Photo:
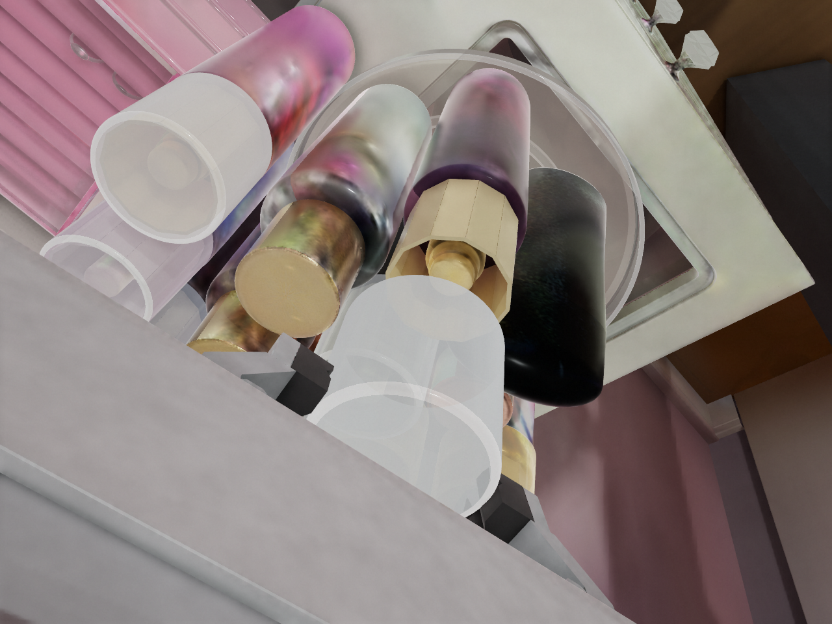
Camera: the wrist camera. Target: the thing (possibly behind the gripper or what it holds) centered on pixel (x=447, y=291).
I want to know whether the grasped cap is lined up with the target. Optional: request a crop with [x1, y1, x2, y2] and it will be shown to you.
[240, 170, 630, 560]
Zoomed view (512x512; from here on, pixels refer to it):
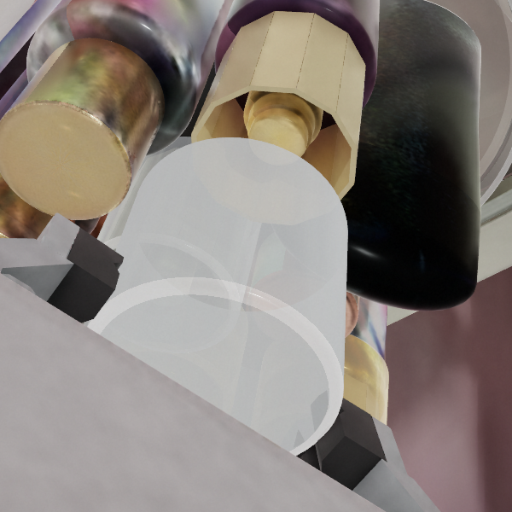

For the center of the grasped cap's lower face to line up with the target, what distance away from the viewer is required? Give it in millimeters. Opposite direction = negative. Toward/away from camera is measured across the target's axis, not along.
-0.8

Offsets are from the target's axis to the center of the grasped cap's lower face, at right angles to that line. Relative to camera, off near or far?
Far

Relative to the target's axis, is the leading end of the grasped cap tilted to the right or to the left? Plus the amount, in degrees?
Left, 2°

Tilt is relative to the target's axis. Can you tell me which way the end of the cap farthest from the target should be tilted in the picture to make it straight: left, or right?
Left

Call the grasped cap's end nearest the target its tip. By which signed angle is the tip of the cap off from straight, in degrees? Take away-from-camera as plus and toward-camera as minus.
+3°

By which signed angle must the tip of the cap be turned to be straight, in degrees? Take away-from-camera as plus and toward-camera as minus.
-3°
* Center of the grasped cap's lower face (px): (239, 230)
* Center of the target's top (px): (272, 159)
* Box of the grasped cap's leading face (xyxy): [133, 137, 347, 310]
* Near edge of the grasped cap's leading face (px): (261, 140)
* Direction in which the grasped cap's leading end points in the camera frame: [0.14, -0.56, 0.82]
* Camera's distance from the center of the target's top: 20.4 cm
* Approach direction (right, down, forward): [0.18, -0.59, 0.79]
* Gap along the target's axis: 29.1 mm
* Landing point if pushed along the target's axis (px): (258, 158)
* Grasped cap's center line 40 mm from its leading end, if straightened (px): (202, 364)
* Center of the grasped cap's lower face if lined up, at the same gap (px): (254, 231)
